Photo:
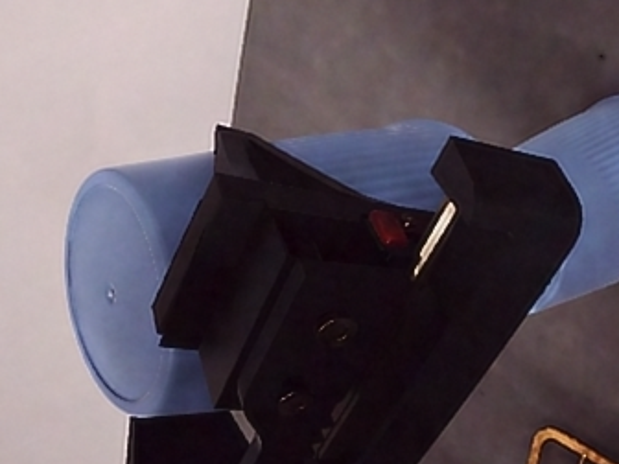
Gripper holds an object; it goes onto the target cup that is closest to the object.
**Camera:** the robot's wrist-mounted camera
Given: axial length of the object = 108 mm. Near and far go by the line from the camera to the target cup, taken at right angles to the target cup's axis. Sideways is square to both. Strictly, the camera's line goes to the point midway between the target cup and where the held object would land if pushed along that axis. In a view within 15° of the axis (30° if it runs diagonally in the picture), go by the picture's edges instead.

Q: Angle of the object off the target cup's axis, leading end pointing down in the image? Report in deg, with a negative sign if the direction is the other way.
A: 7

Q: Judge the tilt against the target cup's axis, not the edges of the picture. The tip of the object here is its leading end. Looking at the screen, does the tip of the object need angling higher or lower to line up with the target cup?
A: Higher

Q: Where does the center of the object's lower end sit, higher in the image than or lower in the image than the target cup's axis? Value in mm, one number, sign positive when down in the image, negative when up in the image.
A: -8

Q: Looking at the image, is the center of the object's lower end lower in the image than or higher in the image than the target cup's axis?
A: higher

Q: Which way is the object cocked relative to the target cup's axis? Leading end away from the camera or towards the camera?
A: away

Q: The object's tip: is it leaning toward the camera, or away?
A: away

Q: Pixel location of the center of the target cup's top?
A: (497, 244)

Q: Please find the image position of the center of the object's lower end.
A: (421, 249)

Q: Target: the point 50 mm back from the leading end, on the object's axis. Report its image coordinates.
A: (301, 269)

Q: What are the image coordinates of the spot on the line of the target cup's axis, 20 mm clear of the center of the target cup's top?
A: (461, 259)

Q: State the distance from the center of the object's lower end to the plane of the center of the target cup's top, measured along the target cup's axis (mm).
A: 38 mm

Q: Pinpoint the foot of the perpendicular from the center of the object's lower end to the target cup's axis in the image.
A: (424, 275)

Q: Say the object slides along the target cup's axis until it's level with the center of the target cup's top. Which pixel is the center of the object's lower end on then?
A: (495, 220)
